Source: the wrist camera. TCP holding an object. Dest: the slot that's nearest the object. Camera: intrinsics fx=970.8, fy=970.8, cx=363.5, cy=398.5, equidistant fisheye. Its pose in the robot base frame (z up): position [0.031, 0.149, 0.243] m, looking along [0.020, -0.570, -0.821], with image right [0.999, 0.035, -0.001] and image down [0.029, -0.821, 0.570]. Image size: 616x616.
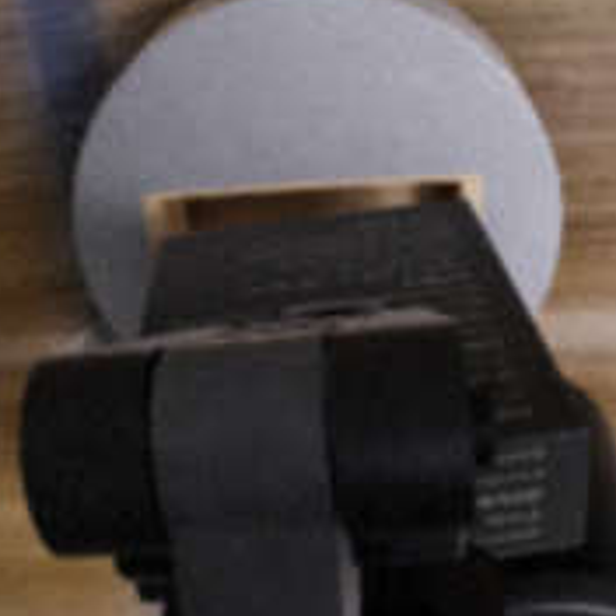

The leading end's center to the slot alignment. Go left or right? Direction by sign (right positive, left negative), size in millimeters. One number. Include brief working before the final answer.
Leading end at [319, 261], slot at [314, 234]
Gap along the axis ≈ 14.4 mm
Pushed straight in, it lands at [321, 234]
Its miss has a component of 7.2 px right
Scale that way ≈ 4.19 px/mm
Offset = 7.2 / 4.19 = 1.7 mm
So: -1.7
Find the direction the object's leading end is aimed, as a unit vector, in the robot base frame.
[-0.10, -0.04, -0.99]
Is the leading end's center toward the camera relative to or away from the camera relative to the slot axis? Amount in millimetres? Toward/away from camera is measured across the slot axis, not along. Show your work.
Leading end at [319, 261], slot at [314, 234]
Gap along the axis ≈ 14.4 mm
Pushed straight in, it lands at [321, 234]
Its miss has a component of 1.3 px toward the camera
Scale that way ≈ 3.78 px/mm
Offset = 1.3 / 3.78 = 0.3 mm
So: toward, 0.3 mm
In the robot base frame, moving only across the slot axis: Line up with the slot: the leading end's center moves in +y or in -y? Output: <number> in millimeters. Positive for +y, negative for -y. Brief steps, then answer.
Move right ≈ -1.7 mm, along [1.00, -0.08, 0.00]
Move away from the camera ≈ 0.3 mm, along [-0.08, -1.00, 0.00]
y: -1.7 × -0.08 + 0.3 × -1.0 = -0.2 mm
So: -0.2
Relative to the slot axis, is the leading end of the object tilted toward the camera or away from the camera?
away
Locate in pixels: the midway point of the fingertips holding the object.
[349, 430]
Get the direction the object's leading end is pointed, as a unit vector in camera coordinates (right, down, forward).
[-0.10, -0.54, 0.84]
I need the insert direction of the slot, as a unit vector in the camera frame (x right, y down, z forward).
[0.00, -0.57, 0.82]
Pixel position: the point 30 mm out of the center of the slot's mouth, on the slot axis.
[308, 294]
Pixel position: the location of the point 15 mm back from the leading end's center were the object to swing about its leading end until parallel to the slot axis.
[316, 292]
